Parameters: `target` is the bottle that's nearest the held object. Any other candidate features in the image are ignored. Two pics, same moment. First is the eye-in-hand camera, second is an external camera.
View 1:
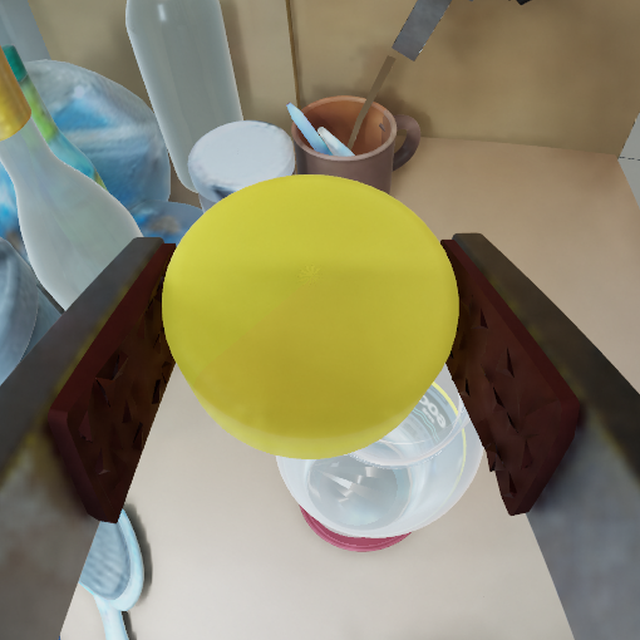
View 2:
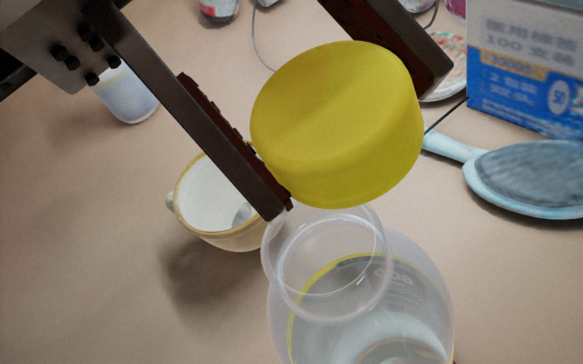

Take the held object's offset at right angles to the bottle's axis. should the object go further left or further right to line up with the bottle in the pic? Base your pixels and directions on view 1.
further right
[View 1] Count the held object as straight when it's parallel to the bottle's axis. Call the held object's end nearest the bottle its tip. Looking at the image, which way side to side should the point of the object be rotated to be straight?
Right
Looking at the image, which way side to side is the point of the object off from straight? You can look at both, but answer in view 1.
Left
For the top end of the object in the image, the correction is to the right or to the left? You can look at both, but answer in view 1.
left
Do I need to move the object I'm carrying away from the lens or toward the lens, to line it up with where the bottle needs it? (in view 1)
I need to move it away from the lens.
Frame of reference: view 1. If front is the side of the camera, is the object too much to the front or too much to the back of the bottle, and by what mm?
Too much to the front, 6.6 mm.
